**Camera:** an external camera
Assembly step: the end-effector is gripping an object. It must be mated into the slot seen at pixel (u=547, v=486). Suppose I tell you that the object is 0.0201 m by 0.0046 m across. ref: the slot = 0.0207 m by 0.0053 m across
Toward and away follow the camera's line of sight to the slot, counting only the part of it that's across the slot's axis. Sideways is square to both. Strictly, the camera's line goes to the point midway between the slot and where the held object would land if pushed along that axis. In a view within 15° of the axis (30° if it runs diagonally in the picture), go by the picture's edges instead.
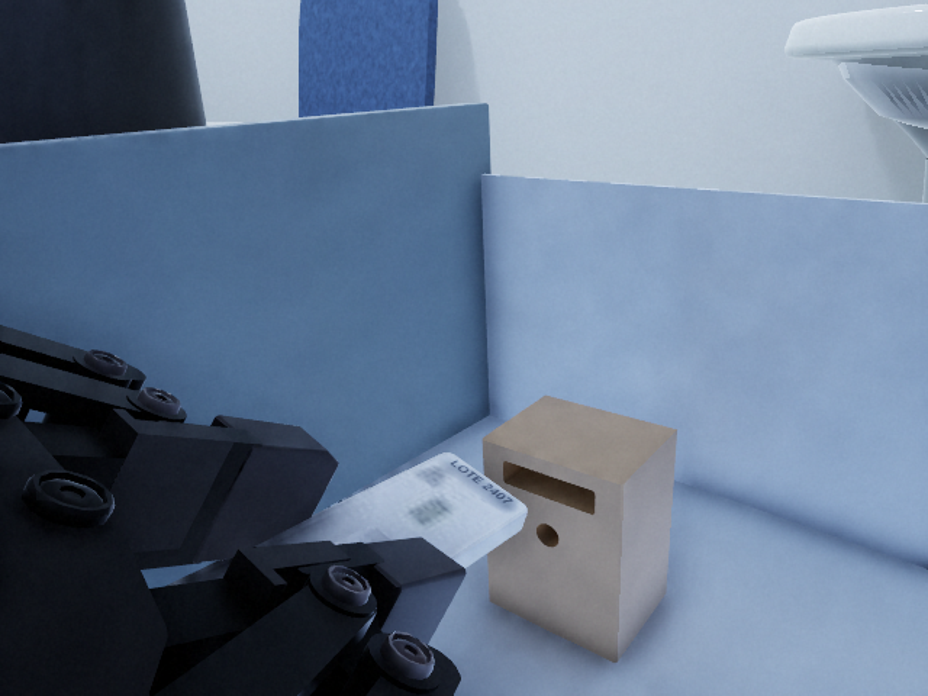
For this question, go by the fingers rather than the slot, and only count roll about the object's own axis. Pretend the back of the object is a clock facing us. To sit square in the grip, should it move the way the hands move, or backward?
It should move the way the hands move, 2.0°.
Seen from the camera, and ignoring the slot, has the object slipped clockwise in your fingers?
No
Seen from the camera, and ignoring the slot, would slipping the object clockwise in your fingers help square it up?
Yes
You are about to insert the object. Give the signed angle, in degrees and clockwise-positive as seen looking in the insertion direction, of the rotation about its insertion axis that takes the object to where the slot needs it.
-15.3°
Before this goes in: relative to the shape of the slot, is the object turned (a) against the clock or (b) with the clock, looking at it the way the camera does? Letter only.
b
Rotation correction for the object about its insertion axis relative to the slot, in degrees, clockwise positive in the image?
-15.3
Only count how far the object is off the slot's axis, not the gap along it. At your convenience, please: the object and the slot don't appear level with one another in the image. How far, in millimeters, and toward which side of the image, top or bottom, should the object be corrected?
Toward the bottom, 7.1 mm
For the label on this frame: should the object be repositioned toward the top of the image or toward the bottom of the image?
Bottom
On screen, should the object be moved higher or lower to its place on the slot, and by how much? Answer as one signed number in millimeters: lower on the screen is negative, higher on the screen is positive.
-7.1 mm
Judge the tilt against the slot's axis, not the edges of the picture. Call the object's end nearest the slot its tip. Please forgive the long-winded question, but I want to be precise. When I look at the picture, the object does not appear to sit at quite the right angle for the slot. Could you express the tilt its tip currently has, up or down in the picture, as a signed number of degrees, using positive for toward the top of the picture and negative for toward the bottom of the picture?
-5.5°
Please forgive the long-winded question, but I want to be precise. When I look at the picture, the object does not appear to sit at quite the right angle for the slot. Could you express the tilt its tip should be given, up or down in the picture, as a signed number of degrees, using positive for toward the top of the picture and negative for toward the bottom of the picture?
+5.5°
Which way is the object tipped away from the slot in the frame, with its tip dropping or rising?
dropping
